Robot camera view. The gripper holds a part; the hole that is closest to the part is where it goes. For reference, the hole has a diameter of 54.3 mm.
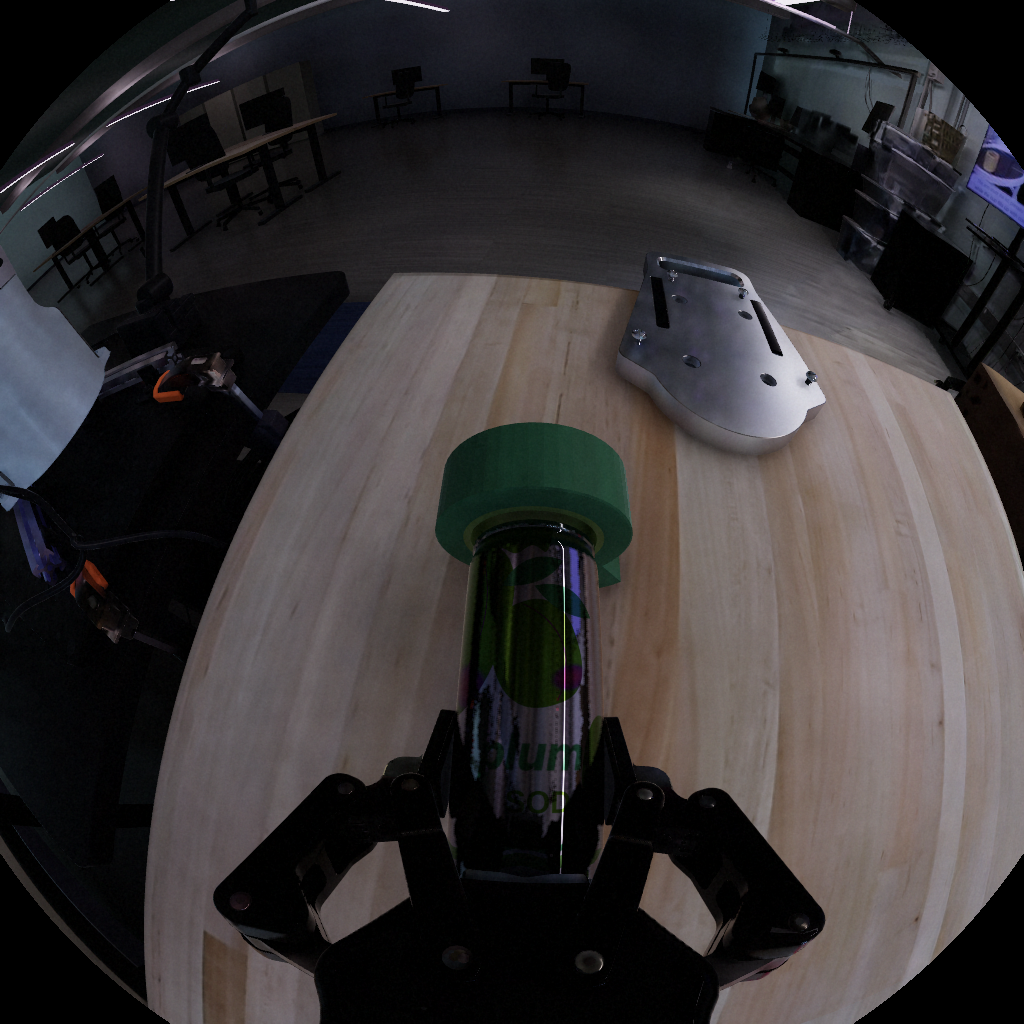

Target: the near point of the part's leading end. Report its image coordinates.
(534, 518)
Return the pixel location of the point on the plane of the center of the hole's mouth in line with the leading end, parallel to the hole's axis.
(534, 542)
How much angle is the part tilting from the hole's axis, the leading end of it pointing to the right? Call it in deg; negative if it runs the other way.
-0.3
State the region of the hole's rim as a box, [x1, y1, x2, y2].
[470, 510, 596, 566]
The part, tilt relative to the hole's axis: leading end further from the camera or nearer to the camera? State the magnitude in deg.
further, 4.7°
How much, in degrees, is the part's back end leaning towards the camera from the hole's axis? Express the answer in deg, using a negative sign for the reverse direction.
4.7
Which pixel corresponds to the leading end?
(533, 552)
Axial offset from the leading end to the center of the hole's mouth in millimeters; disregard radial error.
4.8 mm
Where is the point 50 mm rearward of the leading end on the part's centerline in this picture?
(531, 668)
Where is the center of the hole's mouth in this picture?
(533, 542)
